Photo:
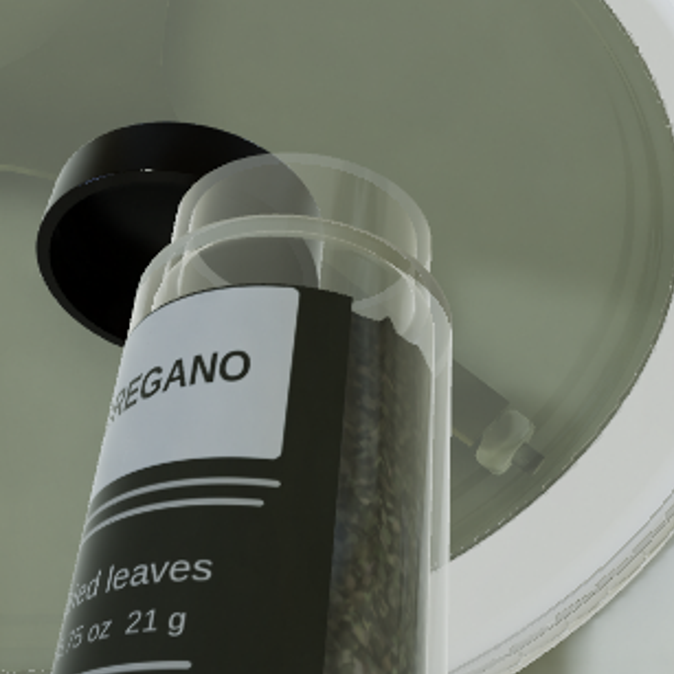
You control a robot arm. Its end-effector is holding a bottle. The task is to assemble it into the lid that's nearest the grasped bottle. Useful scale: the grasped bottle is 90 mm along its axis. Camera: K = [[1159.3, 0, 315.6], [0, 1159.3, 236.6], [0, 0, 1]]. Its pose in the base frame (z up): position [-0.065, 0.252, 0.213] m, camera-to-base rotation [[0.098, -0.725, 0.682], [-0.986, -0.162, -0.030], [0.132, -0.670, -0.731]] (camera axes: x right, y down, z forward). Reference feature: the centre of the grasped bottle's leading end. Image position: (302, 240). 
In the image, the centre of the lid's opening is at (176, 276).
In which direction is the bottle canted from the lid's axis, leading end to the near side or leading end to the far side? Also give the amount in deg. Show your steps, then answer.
If it were straight, the bottle would be seen about 46° from end-on
It's seen about 52° from end-on
Its rear end leans 52 - 46 = 6° to the far side, so its leading end points to the near side
Final answer: Near side, 6°
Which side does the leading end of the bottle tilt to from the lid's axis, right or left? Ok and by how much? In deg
Left, 2°
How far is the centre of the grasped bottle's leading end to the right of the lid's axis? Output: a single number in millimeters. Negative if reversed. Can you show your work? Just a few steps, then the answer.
Leading end at (302, 240), lid at (176, 276)
Gap along the axis ≈ 2.5 mm
Pushed straight in, it lands at (304, 228)
Its miss has a component of 116.3 px right
Scale that way ≈ 6.57 px/mm
Offset = 116.3 / 6.57 = 17.7 mm
Final answer: +17.7
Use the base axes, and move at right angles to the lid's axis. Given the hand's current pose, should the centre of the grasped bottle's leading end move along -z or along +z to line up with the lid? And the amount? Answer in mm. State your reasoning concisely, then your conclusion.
Move right ≈ -17.7 mm, along [0.00, -1.00, -0.05]
Move to the far side ≈ 16.1 mm, along [-0.02, 0.05, -1.00]
z: -17.7 × -0.05 + 16.1 × -1.0 = -15.2 mm
Final answer: -z, 15.2 mm
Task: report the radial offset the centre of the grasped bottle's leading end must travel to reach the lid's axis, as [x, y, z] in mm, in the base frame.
[-0.3, 18.4, -15.3]
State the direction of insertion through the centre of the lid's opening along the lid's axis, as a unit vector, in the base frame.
[1.00, 0.00, -0.02]
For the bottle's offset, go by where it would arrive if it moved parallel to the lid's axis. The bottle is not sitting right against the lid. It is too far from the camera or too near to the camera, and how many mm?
Too near to the camera, by 16.1 mm.
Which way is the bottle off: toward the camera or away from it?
Toward the camera, 16.1 mm.
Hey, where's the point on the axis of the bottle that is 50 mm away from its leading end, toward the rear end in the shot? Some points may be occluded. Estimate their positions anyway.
(265, 565)
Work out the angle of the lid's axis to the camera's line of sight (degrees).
49°
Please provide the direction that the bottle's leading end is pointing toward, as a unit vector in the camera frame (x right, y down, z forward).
[0.08, -0.78, 0.63]
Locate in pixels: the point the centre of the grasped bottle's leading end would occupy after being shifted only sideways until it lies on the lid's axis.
(173, 288)
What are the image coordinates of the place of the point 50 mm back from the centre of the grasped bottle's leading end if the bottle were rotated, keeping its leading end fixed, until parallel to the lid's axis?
(258, 546)
